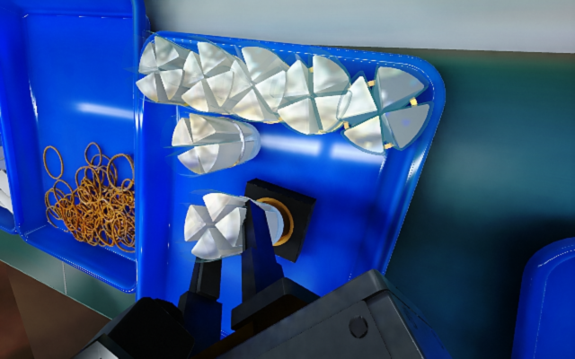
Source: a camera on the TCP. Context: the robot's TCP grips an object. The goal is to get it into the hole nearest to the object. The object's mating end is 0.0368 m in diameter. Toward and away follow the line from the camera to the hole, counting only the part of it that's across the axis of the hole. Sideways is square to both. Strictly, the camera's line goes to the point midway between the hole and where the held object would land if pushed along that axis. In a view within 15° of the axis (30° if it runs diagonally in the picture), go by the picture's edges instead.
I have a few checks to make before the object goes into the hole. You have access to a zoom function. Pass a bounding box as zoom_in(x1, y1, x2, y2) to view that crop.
zoom_in(130, 139, 350, 359)
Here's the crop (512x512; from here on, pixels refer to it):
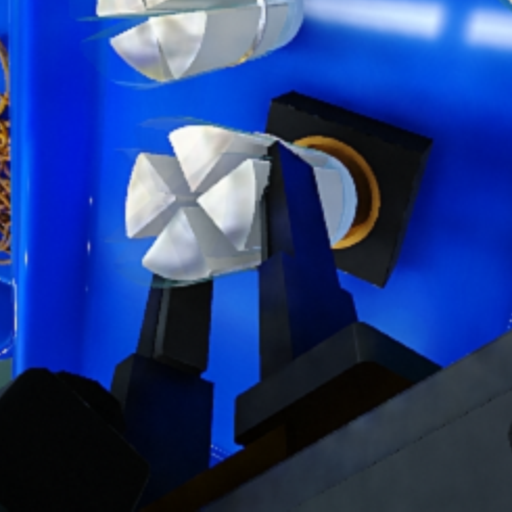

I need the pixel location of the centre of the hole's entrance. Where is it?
[323, 193]

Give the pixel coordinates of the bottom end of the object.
[314, 200]

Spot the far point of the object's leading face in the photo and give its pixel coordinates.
[279, 228]

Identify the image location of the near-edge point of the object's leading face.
[350, 172]

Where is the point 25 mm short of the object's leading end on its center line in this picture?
[277, 200]

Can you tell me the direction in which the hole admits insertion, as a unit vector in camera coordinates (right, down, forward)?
[0.33, -0.19, 0.93]

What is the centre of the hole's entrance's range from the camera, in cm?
21.0 cm

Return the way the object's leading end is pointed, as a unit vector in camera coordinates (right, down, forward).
[0.41, 0.19, 0.89]

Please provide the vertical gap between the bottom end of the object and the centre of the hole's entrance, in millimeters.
7.7

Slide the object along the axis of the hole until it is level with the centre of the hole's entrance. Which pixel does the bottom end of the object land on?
[322, 193]

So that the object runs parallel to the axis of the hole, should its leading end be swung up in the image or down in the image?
up

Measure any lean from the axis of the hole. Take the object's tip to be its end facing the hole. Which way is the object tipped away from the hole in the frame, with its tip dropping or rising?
dropping
